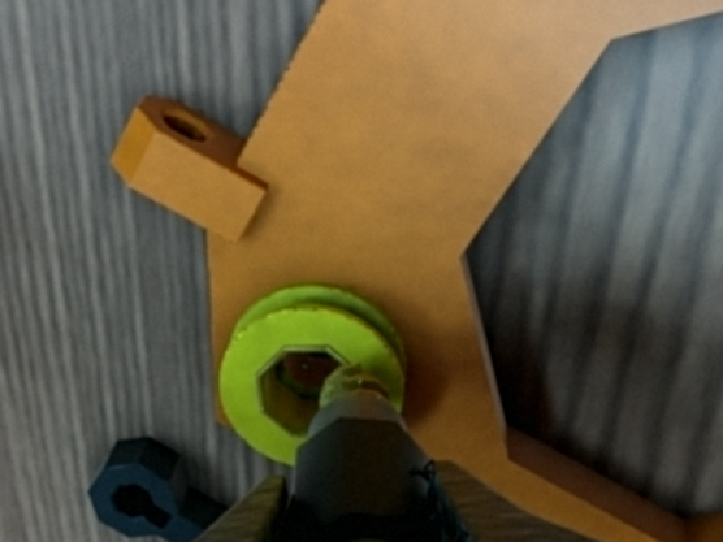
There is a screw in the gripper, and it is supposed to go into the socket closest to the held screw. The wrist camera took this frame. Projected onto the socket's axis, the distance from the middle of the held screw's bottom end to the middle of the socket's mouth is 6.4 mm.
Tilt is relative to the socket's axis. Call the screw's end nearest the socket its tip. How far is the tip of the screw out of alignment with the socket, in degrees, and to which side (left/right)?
6 degrees, left
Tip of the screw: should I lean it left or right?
Right.
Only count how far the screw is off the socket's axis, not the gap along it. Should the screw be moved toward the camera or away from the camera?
away from the camera
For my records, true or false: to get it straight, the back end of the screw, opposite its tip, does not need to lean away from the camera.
False
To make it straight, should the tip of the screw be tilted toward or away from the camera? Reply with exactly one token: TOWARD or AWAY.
TOWARD
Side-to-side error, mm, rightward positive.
7.7 mm
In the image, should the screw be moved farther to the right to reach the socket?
No
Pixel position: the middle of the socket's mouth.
(310,393)
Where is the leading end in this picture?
(354,391)
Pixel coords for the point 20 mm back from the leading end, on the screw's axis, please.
(358,449)
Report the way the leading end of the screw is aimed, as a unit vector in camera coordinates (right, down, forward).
[0.01, -0.46, 0.89]
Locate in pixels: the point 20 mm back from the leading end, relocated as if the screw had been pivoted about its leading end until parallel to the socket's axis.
(344,454)
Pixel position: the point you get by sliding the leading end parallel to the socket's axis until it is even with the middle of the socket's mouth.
(357,373)
